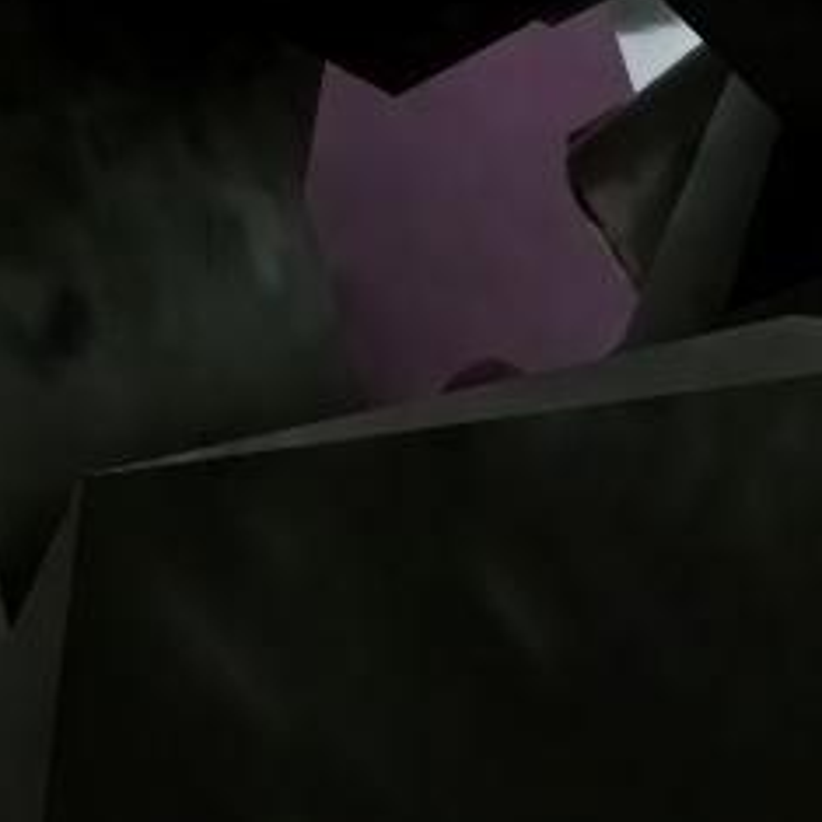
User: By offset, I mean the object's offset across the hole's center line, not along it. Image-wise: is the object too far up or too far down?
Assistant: Too far up
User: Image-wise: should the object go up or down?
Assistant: Down
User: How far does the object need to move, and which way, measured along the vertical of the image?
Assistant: 7.8 mm toward the bottom
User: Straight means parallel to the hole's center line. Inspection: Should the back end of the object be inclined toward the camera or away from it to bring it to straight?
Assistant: The back end should be inclined 15° toward the camera.
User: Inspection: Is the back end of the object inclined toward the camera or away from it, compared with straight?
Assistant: The back end is inclined 15° away from the camera.
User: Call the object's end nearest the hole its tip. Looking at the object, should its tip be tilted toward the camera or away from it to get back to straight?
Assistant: away
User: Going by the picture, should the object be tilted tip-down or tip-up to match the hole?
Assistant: tip-up
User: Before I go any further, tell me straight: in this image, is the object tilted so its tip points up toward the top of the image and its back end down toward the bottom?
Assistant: No
